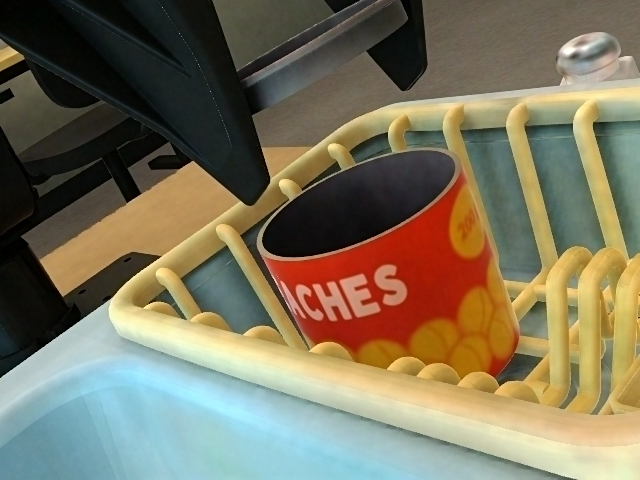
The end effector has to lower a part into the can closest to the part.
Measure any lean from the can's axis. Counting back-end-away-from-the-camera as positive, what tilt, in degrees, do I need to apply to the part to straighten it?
-7 degrees

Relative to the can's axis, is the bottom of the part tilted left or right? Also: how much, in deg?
5° right

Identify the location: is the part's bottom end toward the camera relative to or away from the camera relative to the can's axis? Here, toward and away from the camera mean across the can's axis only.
Toward

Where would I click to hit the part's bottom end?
(309, 72)

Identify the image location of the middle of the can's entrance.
(357, 201)

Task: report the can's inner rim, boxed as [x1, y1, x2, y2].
[262, 150, 455, 259]

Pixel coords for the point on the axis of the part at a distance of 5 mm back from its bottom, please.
(300, 55)

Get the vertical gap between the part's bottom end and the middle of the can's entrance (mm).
39.3

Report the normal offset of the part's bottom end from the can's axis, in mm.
2.9
